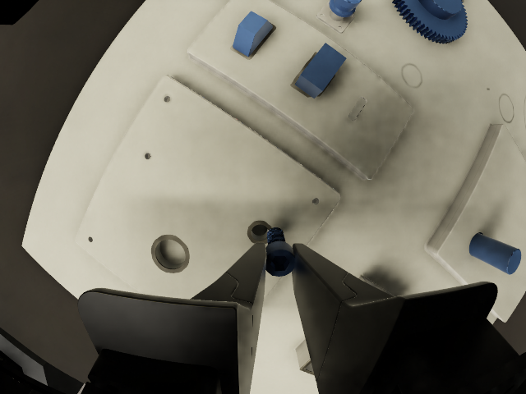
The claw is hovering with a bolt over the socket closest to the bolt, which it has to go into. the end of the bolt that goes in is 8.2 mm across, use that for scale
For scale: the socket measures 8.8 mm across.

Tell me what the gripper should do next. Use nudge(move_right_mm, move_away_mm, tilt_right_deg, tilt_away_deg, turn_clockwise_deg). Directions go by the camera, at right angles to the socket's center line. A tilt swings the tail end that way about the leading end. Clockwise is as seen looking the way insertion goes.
nudge(-7.3, -1.5, 2, -7, 0)
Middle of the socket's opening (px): (259, 232)
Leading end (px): (275, 234)
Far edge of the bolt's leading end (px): (276, 241)
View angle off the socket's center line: 17 degrees
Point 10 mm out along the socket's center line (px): (260, 239)
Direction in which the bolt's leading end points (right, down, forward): [-0.03, -0.28, 0.96]
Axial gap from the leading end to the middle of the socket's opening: 2 mm
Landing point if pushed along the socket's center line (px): (274, 232)
